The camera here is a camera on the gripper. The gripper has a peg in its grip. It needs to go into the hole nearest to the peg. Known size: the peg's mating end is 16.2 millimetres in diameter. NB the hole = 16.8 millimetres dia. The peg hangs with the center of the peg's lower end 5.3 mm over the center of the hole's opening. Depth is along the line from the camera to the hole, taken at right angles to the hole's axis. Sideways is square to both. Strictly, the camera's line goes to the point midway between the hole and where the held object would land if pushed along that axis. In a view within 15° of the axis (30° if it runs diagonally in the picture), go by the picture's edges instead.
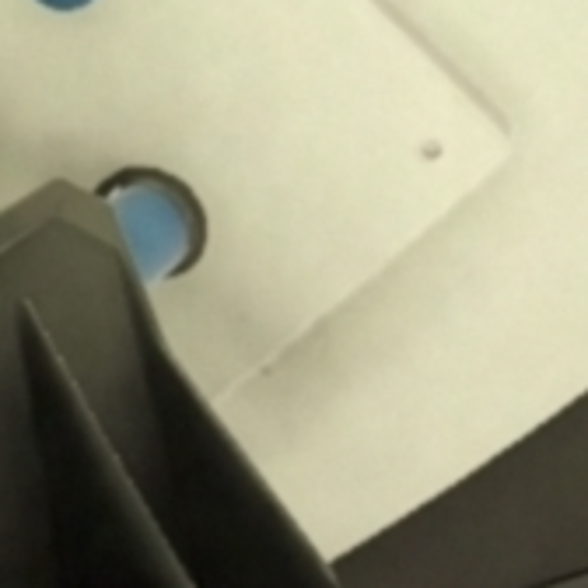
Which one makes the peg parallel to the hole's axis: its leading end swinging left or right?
left
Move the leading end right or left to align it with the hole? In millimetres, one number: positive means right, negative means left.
-0.4
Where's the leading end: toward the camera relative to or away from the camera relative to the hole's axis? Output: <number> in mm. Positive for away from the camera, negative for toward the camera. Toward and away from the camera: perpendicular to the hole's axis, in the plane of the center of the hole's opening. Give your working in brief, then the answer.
Leading end at (146, 230), hole at (148, 224)
Gap along the axis ≈ 5.3 mm
Pushed straight in, it lands at (155, 218)
Its miss has a component of 9.1 px toward the camera
Scale that way ≈ 4.93 px/mm
Offset = 9.1 / 4.93 = 1.8 mm
Answer: -1.8
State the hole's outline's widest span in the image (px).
97 px
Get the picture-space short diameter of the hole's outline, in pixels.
83 px
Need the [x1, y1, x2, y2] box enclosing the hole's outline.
[102, 178, 194, 267]
